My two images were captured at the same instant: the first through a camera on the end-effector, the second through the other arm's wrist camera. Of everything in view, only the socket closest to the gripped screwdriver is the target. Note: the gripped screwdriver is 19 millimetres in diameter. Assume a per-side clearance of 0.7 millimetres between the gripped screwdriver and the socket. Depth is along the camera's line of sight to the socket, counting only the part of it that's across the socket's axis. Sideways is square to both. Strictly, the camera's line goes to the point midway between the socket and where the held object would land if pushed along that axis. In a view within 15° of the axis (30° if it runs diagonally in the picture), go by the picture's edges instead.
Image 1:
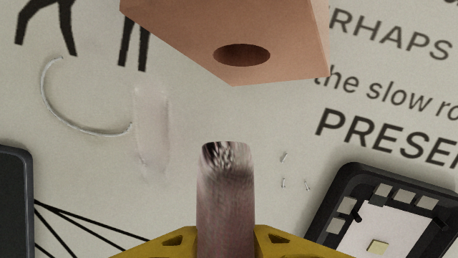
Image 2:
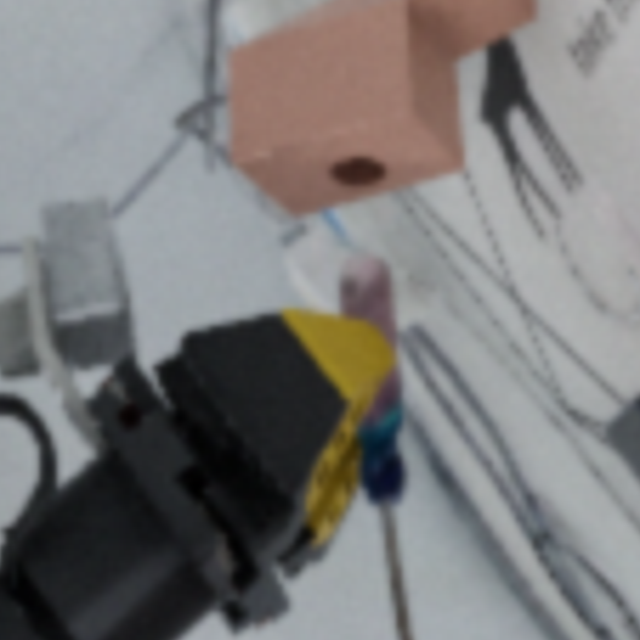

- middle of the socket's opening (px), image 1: x=241, y=56
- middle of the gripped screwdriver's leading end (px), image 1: x=225, y=141
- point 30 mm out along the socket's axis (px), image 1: x=239, y=140
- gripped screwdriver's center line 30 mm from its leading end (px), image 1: x=225, y=234
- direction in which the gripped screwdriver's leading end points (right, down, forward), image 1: [0.00, -0.98, 0.17]
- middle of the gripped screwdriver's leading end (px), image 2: x=364, y=261
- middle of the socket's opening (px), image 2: x=358, y=172
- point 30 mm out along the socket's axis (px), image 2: x=365, y=253
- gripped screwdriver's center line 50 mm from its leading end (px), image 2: x=374, y=403
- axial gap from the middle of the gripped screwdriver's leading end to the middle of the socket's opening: 30 mm
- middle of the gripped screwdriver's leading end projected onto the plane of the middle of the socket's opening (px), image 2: x=358, y=178
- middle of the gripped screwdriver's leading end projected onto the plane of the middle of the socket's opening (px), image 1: x=228, y=55
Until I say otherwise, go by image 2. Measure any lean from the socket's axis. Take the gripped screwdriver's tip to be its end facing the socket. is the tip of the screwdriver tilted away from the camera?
yes
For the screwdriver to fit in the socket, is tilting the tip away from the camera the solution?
No
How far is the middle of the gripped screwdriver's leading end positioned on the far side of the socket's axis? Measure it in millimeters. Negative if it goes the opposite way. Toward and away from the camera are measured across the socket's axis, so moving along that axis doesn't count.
5
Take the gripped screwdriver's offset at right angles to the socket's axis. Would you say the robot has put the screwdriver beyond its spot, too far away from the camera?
Yes
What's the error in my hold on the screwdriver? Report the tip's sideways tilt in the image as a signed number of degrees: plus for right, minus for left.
2.6°
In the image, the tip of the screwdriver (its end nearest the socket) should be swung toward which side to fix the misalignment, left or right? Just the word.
left
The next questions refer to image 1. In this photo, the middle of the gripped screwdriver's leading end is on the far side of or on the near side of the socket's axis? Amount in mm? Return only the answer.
near side, 1 mm
